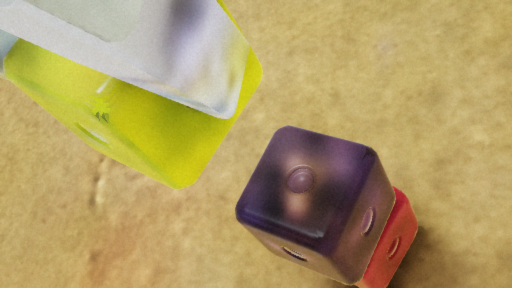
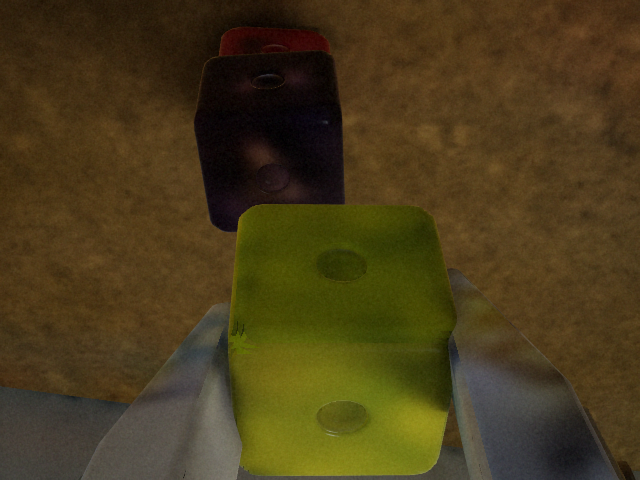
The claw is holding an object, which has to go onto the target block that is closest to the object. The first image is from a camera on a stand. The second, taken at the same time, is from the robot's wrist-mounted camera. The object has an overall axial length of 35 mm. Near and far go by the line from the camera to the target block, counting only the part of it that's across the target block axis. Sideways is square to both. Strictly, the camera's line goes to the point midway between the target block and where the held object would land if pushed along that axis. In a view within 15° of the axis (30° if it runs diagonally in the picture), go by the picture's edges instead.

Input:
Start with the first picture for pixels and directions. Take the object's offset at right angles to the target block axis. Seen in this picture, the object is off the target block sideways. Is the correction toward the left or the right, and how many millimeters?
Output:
Toward the right, 13.9 mm
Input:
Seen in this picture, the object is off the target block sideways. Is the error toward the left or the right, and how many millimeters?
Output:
Toward the left, 13.9 mm
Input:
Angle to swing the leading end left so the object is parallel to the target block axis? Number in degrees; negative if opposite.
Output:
-1
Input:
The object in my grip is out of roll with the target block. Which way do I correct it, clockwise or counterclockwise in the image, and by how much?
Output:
Counterclockwise, by 4°.
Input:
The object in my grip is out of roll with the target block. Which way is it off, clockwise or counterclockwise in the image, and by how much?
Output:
Clockwise, by 4°.
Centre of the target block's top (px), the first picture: (300,180)
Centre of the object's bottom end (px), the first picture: (178,113)
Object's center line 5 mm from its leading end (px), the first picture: (168,101)
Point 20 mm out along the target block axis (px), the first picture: (276,147)
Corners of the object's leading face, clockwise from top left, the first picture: (169,44), (270,74), (190,197), (93,149)
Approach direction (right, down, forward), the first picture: [0.38, 0.50, 0.78]
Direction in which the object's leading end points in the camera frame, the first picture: [0.37, 0.50, 0.78]
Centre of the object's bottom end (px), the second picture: (333,270)
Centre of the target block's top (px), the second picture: (273,178)
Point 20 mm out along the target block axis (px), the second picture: (272,228)
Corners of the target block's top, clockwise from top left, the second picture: (193,123), (339,114), (343,228), (213,236)
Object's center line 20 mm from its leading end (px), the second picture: (337,347)
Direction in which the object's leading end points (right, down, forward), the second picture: [-0.03, -0.64, 0.77]
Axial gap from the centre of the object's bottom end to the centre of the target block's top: 45.7 mm
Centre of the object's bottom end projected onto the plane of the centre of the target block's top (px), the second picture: (323,144)
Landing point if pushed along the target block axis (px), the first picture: (252,193)
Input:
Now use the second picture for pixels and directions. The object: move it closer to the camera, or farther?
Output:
Farther
